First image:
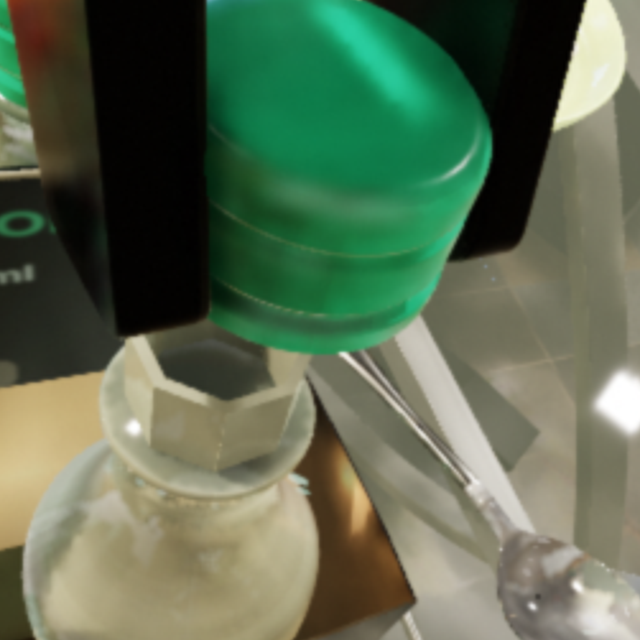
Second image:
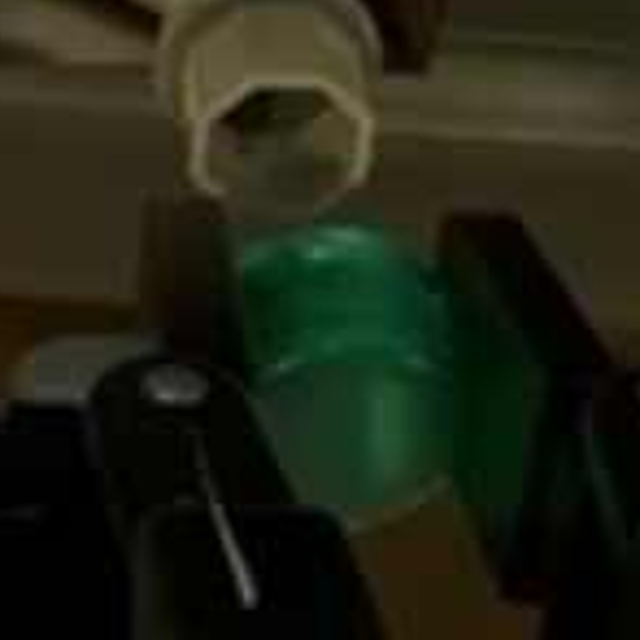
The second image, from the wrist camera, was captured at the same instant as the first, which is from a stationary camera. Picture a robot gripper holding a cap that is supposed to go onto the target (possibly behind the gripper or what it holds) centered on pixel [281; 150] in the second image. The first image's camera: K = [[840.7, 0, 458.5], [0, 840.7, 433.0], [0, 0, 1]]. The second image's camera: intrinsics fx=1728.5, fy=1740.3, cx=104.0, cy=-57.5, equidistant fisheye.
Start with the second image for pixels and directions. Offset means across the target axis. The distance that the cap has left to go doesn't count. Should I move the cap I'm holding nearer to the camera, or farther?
I should move it nearer.
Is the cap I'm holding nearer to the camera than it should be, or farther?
It's farther than it should be.
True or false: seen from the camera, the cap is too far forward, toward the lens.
False
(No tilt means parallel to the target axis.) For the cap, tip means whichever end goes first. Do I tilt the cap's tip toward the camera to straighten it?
Yes.
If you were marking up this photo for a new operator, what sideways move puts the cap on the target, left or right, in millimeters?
Left, 1 mm
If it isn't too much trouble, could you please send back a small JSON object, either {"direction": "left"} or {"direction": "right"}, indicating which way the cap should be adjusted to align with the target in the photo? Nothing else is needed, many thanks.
{"direction": "left"}
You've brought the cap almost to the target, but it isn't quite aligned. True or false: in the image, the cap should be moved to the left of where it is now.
True
